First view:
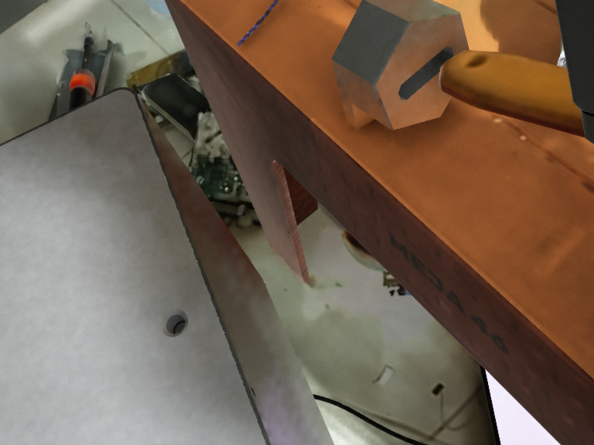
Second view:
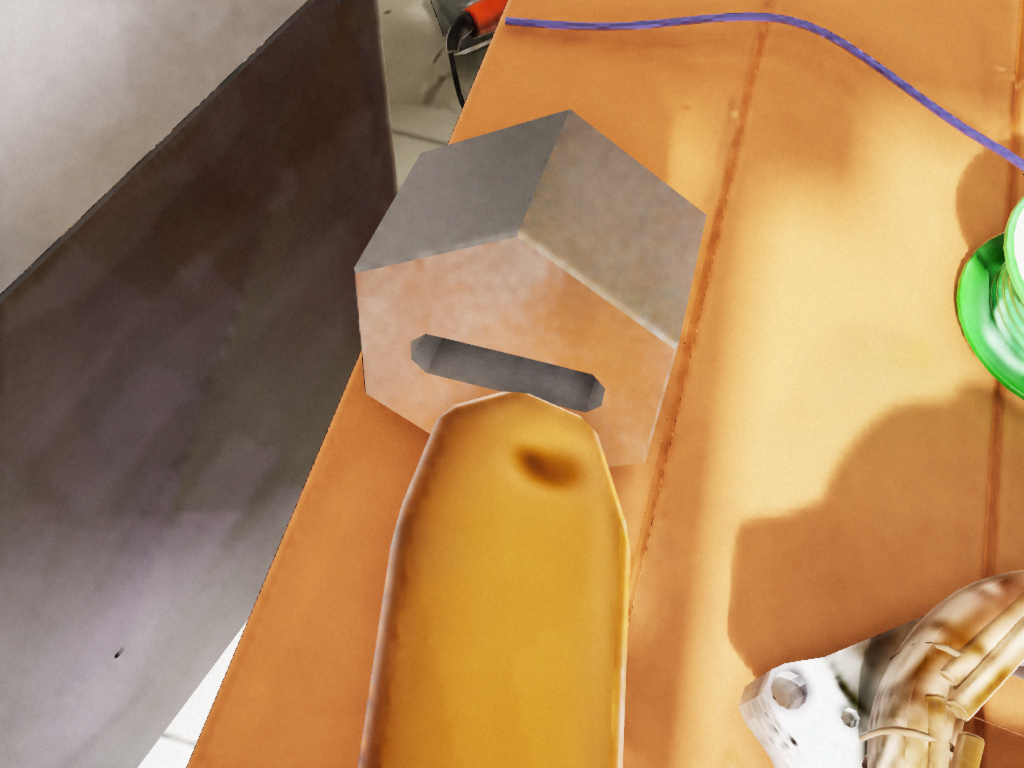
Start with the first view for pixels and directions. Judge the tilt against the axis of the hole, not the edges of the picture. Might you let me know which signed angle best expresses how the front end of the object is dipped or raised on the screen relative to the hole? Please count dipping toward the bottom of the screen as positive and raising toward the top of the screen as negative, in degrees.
+8°
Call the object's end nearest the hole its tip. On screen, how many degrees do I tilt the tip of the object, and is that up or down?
8°, up
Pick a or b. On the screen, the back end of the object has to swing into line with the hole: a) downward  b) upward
a
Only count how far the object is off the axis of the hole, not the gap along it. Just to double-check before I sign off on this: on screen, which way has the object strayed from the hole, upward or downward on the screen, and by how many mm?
Upward, 6.2 mm
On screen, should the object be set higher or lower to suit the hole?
lower
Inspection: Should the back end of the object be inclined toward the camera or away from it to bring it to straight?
The back end should be inclined 4° toward the camera.
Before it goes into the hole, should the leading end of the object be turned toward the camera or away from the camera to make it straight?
away
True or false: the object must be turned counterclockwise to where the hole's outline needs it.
True
